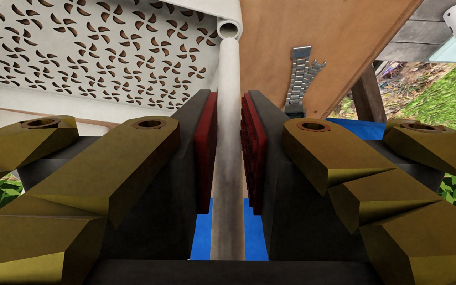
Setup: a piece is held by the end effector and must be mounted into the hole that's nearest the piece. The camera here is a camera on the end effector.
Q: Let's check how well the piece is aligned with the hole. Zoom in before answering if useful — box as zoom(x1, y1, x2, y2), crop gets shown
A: zoom(160, 0, 310, 150)
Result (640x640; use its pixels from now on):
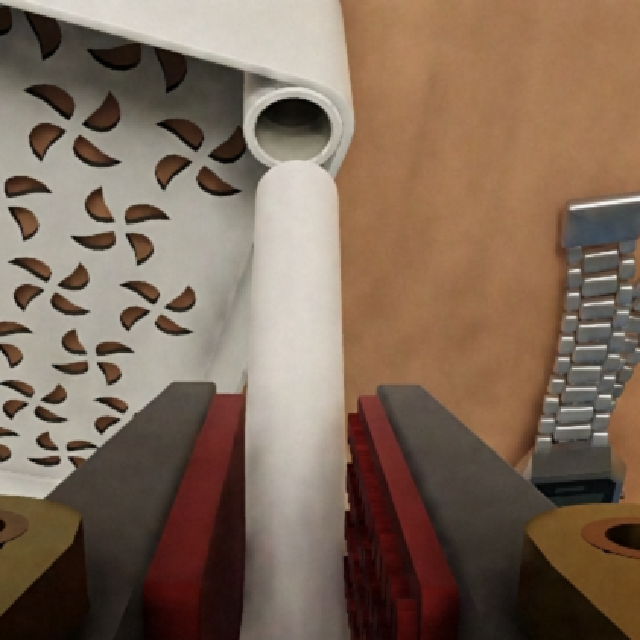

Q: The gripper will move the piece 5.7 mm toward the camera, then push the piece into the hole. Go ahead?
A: Not yet. That move goes the wrong way. Swing the piece's rear end 9° away from the camera, pivoting on its leading end. Move the piece 5.7 mm away from the camera. Then slide it straight in.

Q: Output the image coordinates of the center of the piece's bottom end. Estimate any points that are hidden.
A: [297, 196]

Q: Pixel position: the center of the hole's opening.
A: [293, 133]

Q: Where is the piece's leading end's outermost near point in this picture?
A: [296, 158]

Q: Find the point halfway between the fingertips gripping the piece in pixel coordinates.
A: [295, 500]

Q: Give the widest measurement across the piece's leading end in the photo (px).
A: 82 px

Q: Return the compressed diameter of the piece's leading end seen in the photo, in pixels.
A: 73 px

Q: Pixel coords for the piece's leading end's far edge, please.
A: [297, 232]

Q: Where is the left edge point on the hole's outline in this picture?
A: [254, 134]

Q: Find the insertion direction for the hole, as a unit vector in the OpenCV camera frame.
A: [-0.01, -0.90, 0.43]

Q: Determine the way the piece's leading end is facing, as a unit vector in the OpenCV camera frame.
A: [0.01, -0.83, 0.56]

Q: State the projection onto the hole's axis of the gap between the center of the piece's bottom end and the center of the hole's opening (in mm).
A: 20.4 mm

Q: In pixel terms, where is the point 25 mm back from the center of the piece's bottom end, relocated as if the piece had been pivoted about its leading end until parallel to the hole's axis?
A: [299, 329]

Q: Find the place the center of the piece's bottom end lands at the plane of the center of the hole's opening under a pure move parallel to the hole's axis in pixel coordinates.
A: [295, 101]
